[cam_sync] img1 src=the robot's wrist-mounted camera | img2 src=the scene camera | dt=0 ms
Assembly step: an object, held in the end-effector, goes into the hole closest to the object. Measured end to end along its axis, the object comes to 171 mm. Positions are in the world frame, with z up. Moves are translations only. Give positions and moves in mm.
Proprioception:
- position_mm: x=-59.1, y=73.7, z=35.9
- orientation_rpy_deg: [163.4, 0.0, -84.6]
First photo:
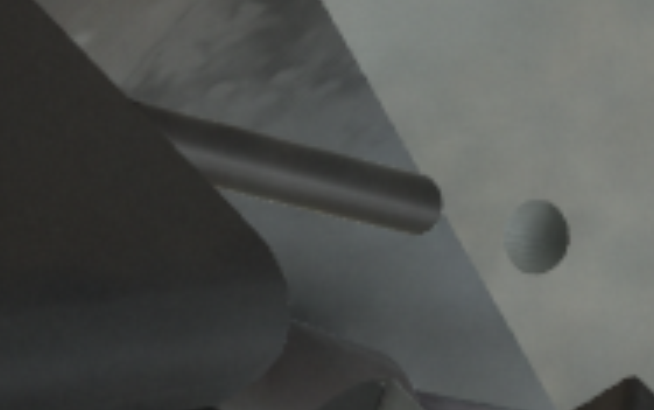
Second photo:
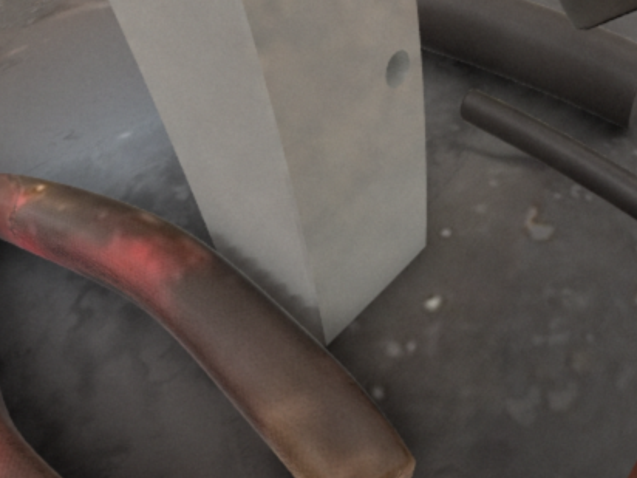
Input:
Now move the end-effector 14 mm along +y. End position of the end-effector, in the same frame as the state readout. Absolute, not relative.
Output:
x=-59.1, y=87.7, z=35.9
